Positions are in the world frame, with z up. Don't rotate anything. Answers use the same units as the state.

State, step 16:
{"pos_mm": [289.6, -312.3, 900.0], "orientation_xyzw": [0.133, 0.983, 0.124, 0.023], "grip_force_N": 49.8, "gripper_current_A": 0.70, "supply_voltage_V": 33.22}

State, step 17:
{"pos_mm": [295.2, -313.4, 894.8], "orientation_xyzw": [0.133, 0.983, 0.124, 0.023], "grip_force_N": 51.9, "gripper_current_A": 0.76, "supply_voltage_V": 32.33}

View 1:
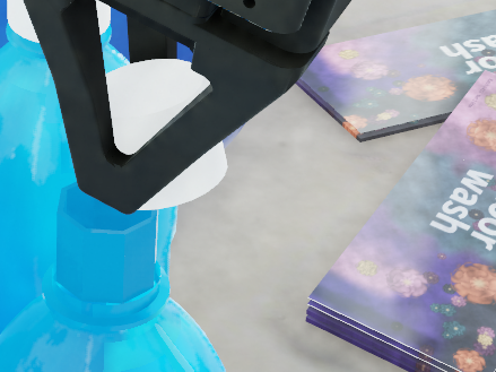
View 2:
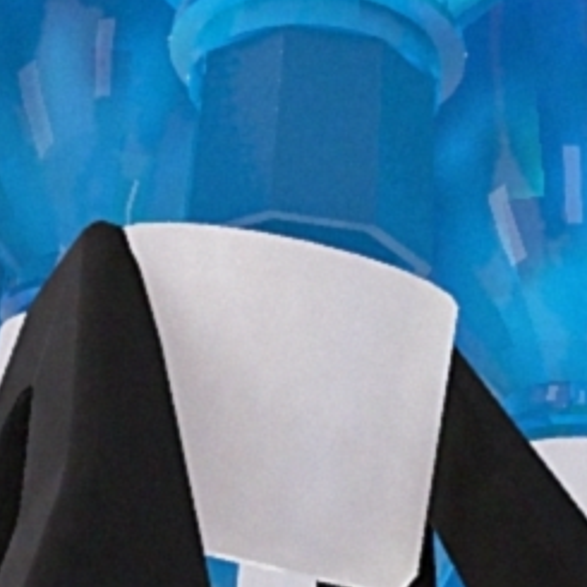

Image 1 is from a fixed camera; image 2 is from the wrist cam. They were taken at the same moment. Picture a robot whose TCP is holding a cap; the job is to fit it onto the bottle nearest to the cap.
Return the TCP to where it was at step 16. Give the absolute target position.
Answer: [289.6, -312.3, 900.0]
